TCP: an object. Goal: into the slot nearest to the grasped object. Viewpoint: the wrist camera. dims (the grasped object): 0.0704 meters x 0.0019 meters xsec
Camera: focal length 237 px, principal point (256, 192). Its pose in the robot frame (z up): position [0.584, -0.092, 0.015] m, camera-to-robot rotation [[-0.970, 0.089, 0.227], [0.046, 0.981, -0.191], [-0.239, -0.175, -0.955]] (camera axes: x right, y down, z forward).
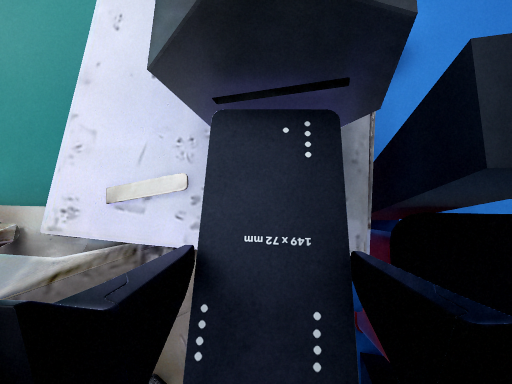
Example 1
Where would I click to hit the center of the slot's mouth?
(276, 92)
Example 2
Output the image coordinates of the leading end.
(274, 109)
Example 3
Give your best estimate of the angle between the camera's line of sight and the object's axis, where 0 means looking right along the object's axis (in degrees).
54.0 deg
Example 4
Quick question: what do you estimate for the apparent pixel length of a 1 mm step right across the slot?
1.8
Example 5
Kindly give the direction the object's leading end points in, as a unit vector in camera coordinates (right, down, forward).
[0.04, -0.96, 0.29]
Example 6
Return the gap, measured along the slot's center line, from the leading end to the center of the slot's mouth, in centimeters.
0.89 cm
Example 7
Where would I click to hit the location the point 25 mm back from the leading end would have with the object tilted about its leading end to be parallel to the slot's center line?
(273, 152)
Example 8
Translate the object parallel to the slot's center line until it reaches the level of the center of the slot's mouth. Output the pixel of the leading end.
(275, 95)
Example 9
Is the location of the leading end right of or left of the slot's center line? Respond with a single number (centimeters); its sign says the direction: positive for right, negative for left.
-0.04
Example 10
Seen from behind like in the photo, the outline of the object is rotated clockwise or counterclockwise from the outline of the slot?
clockwise
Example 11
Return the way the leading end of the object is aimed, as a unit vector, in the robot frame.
[-0.06, -0.99, -0.12]
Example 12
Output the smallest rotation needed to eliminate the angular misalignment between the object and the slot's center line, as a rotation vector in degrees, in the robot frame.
[-7, 1, -1]
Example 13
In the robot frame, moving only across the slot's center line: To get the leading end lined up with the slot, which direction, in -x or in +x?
-x
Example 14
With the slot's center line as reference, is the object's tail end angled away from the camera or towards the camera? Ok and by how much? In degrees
Towards, 7.0 deg
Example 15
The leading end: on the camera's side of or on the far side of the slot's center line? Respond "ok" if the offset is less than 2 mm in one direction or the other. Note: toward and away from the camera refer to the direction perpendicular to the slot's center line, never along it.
Far side
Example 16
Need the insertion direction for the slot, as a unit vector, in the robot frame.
[-0.08, -1.00, 0.00]
